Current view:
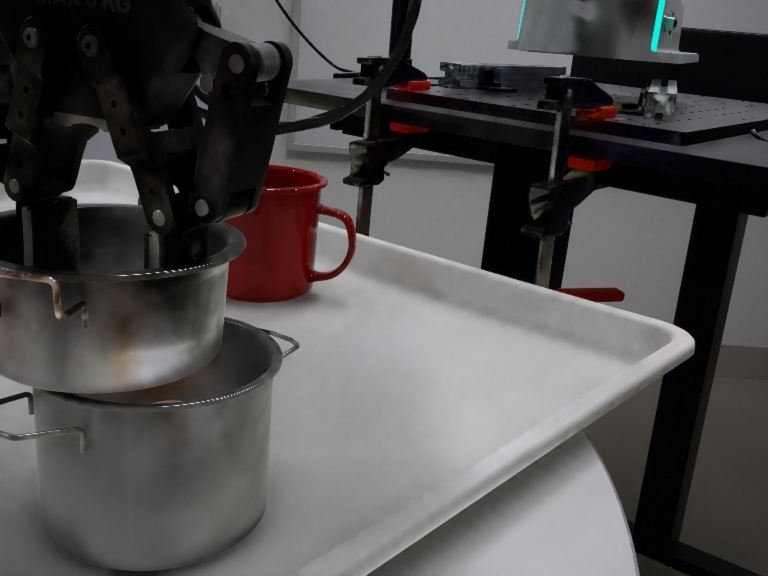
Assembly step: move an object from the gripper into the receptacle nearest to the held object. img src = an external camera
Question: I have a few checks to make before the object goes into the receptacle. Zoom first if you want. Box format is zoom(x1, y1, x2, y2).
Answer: zoom(0, 120, 400, 520)
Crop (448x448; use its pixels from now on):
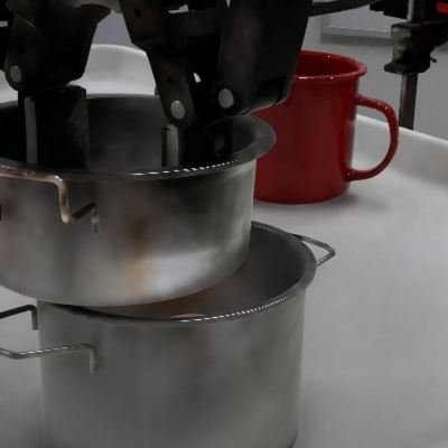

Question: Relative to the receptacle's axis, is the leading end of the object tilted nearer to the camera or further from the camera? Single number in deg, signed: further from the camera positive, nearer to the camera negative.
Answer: 0

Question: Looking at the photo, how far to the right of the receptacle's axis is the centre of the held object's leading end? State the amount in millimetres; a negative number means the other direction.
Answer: -19

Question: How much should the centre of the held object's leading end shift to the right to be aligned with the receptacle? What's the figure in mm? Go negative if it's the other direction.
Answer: 19

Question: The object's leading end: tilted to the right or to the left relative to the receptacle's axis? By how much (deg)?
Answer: 0 degrees
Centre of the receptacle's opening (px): (175, 259)
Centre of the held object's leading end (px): (118, 257)
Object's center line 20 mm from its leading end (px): (118, 201)
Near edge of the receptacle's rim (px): (180, 316)
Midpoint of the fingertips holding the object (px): (122, 225)
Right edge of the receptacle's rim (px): (305, 255)
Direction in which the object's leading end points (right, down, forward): [-0.08, 0.95, 0.30]
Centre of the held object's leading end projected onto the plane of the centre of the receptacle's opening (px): (118, 261)
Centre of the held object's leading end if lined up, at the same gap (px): (175, 255)
